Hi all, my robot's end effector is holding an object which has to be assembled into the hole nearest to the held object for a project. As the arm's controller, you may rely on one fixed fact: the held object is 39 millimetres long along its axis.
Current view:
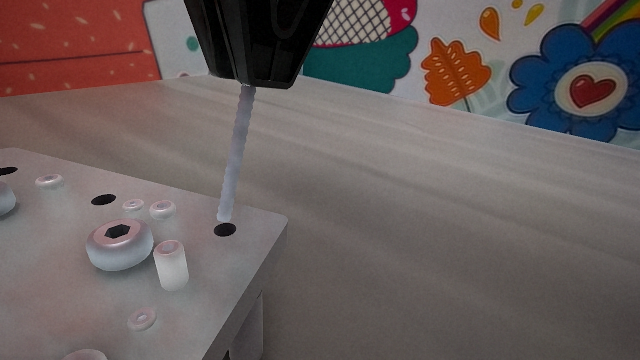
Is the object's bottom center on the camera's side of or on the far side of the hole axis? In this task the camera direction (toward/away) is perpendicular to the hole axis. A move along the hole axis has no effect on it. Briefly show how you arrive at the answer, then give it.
Bottom at [223, 219], hole at [225, 229]
Gap along the axis ≈ 8.3 mm
Pushed straight in, it lands at [225, 245]
Its miss has a component of 16.1 px towards the camera
Scale that way ≈ 2.46 px/mm
Offset = 16.1 / 2.46 = 6.5 mm
Answer: camera's side
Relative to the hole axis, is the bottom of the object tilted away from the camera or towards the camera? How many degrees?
16° towards
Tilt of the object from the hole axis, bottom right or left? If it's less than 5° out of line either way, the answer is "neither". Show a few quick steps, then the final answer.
Bottom at [223, 219]
30 mm back along its center line: [247, 94]
If it were straight, that would be at [211, 93]
The difference has a component of 37.7 px right
At about 4.99 px/mm, that's 37.7 / 4.99 = 7.6 mm
Its back end leans asin(7.6 / 30) = 15° that way, so its bottom points left
Answer: left
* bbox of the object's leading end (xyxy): [215, 217, 230, 222]
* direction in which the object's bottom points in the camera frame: [-0.23, 0.96, 0.15]
